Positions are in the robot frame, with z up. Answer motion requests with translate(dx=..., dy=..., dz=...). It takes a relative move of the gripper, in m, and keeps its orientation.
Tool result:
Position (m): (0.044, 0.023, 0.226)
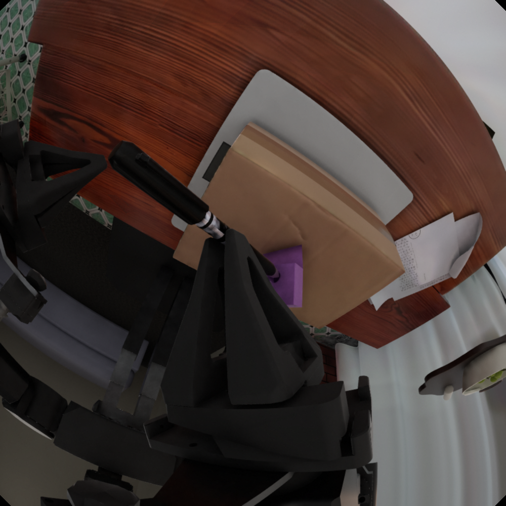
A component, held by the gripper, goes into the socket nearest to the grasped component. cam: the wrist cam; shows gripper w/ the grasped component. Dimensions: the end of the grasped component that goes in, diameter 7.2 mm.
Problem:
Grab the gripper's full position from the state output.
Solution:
(0.044, 0.023, 0.226)
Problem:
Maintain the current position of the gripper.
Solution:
translate(dx=0.000, dy=0.000, dz=0.000)
